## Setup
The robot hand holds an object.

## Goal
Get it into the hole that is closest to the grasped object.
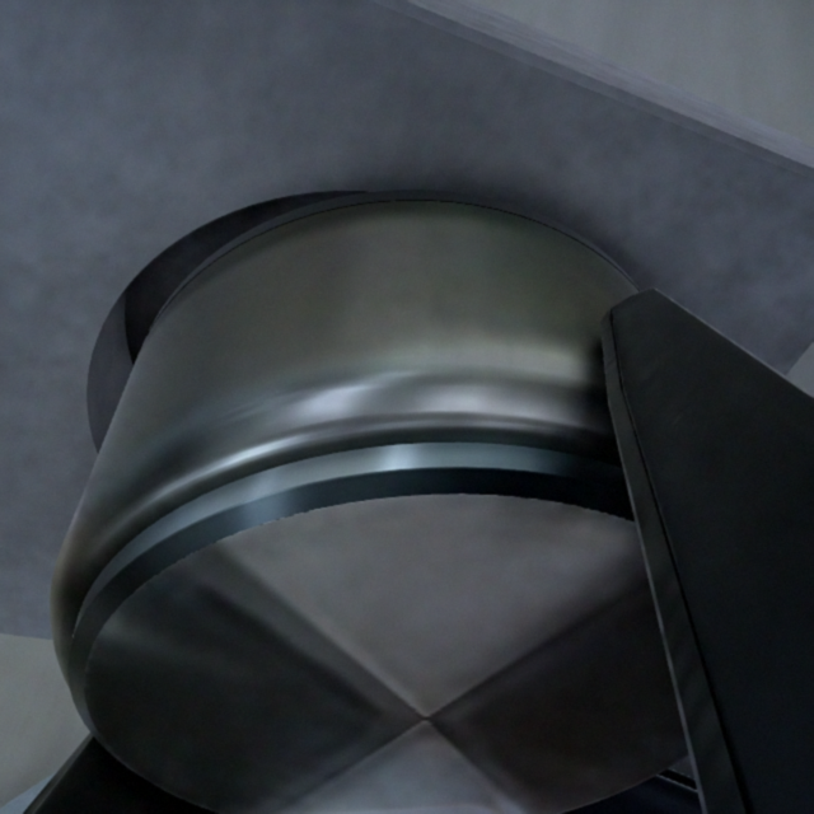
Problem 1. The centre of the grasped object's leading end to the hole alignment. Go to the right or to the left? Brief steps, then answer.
Leading end at (405, 440), hole at (351, 433)
Gap along the axis ≈ 6.4 mm
Pushed straight in, it lands at (401, 411)
Its miss has a component of 52.3 px to the right
Scale that way ≈ 7.02 px/mm
Offset = 52.3 / 7.02 = 7.5 mm
Answer: Left
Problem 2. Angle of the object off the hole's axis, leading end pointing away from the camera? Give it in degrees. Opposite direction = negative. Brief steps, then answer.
Leading end at (405, 440)
30 mm back along its center line: (420, 640)
If it were straight, that would be at (432, 631)
The difference has a component of 7.8 px further from the camera
At about 5.81 px/mm, that's 7.8 / 5.81 = 1.3 mm
Its rear end leans asin(1.3 / 30) = 2° that way, so its leading end points nearer to the camera
Answer: -2
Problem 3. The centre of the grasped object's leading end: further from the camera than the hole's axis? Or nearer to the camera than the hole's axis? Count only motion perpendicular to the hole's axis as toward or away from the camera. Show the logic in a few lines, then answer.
Leading end at (405, 440), hole at (351, 433)
Gap along the axis ≈ 6.4 mm
Pushed straight in, it lands at (401, 411)
Its miss has a component of 17.5 px nearer to the camera
Scale that way ≈ 5.46 px/mm
Offset = 17.5 / 5.46 = 3.2 mm
Answer: Nearer
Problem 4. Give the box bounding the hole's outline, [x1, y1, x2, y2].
[87, 190, 597, 592]
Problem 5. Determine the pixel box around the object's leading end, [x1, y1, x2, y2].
[132, 189, 671, 595]
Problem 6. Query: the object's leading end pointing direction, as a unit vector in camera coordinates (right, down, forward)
[-0.05, -0.65, 0.76]
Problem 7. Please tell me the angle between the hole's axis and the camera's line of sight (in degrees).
40
